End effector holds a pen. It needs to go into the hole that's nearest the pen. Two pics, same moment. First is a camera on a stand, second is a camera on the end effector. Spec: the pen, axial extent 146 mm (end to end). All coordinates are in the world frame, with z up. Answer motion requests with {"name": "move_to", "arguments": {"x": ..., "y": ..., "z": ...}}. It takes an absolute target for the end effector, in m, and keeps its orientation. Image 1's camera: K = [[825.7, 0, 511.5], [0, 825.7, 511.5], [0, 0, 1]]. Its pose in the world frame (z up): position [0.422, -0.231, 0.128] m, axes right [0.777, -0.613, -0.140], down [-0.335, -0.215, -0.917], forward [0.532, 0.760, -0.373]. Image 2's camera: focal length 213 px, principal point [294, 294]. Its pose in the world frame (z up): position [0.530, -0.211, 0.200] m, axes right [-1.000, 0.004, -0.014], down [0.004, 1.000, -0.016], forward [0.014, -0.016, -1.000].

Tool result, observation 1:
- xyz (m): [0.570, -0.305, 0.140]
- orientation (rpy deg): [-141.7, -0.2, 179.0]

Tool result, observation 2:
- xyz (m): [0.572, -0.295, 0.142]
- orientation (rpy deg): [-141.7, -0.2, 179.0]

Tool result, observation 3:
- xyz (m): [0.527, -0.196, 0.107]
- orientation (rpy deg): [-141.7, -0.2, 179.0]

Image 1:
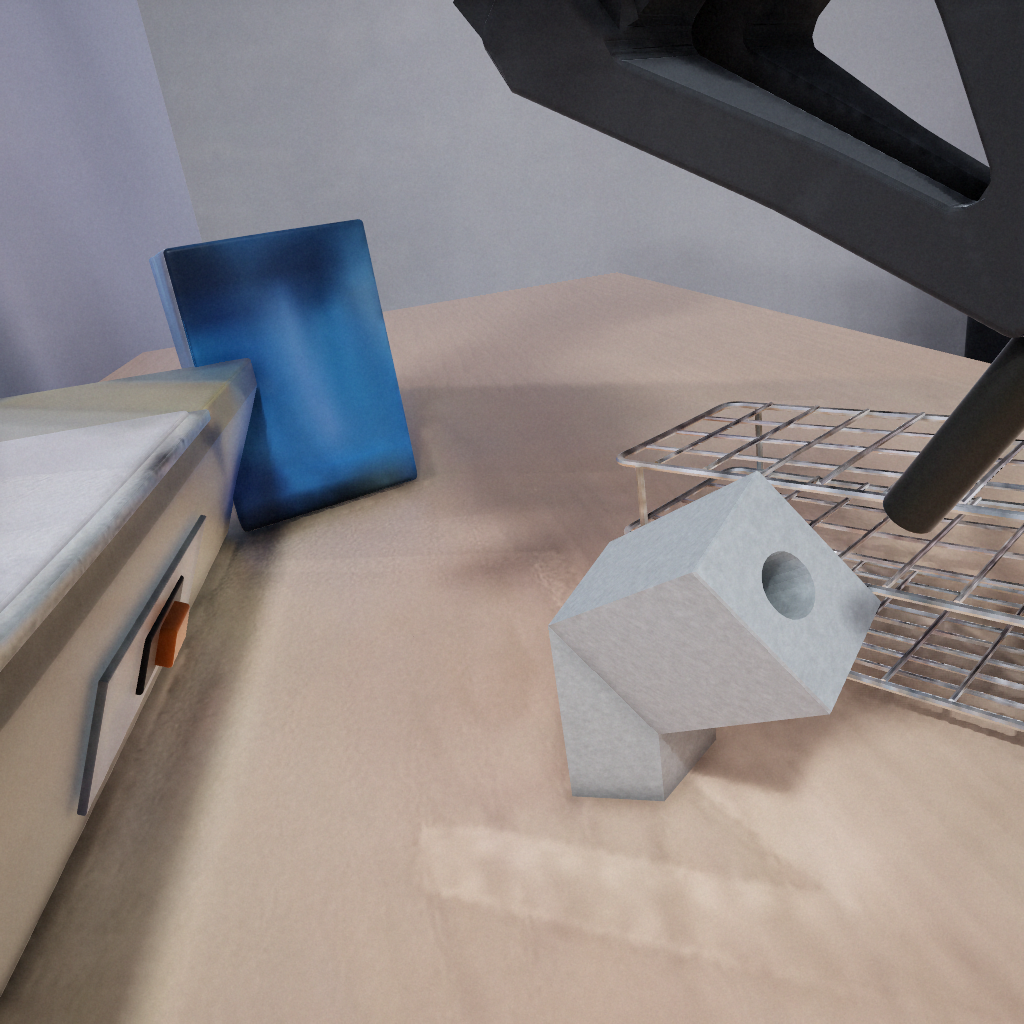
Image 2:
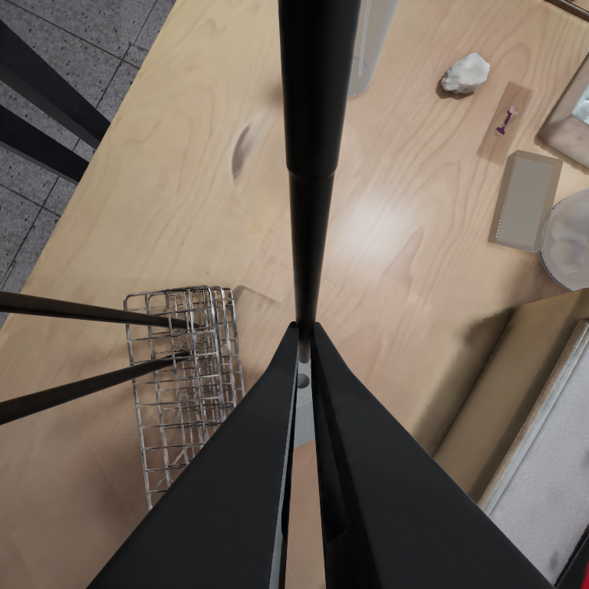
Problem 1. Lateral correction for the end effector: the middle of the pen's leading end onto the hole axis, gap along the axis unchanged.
{"name": "move_to", "arguments": {"x": 0.529, "y": -0.199, "z": 0.103}}
